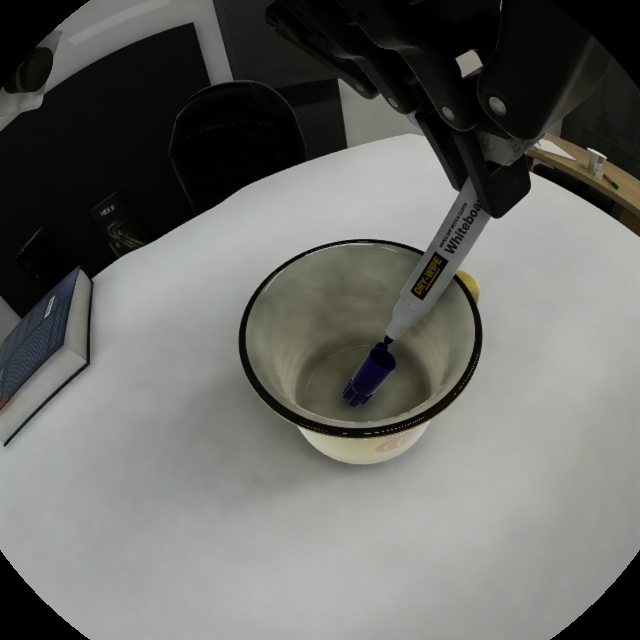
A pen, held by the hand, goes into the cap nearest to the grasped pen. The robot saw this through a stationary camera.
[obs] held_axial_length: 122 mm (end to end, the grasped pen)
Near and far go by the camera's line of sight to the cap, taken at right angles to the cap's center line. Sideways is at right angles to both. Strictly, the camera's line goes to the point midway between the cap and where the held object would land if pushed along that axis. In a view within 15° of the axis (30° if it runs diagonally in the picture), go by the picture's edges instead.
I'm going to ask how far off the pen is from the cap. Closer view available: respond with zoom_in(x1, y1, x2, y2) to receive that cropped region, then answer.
zoom_in(330, 290, 430, 390)
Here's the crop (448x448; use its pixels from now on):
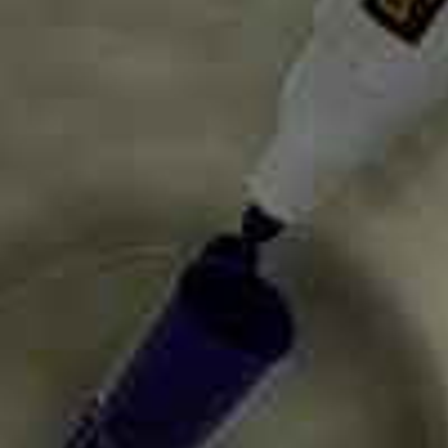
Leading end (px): (245, 244)
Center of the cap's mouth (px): (238, 308)
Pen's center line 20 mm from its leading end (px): (337, 114)
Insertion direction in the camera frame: [-0.32, 0.71, 0.63]
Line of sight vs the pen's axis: 54°
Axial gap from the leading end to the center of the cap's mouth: 8.0 mm
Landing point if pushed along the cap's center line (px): (212, 290)
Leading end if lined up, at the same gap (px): (272, 262)
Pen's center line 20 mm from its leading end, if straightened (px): (336, 113)
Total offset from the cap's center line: 3.6 mm
